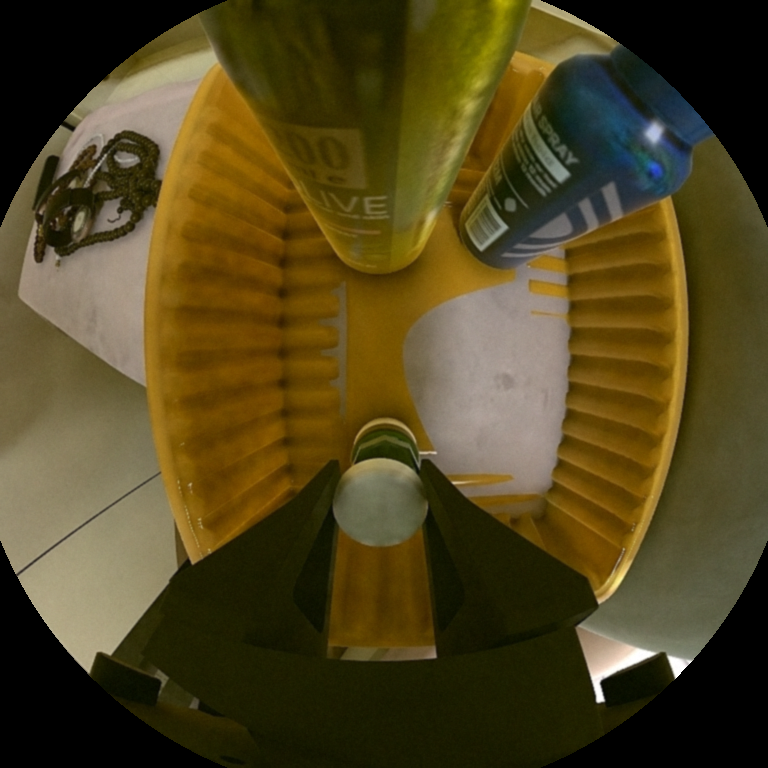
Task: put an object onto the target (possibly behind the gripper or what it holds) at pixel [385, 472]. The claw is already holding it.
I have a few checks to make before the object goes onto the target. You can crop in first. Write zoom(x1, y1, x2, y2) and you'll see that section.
zoom(300, 410, 460, 570)
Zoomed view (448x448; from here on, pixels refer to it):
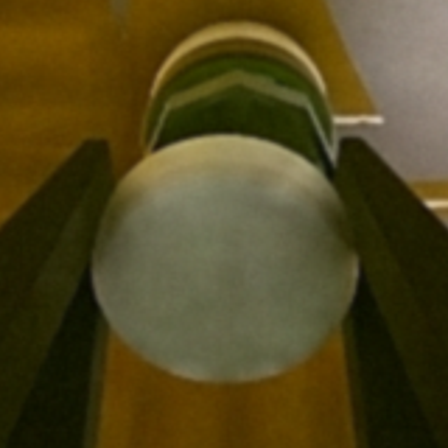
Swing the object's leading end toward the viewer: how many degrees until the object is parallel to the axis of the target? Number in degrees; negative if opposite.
0.2
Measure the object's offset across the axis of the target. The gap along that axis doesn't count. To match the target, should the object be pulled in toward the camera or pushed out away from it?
Pulled in
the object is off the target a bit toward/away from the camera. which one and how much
away, 5.4 mm
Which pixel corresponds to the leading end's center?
[225, 248]
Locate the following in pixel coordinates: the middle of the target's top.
[239, 174]
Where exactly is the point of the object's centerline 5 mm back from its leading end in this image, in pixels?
[224, 268]
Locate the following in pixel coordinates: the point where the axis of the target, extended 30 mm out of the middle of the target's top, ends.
[240, 292]
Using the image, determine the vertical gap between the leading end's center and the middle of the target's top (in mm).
11.4 mm
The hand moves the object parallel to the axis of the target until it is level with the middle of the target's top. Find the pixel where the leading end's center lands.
[226, 208]
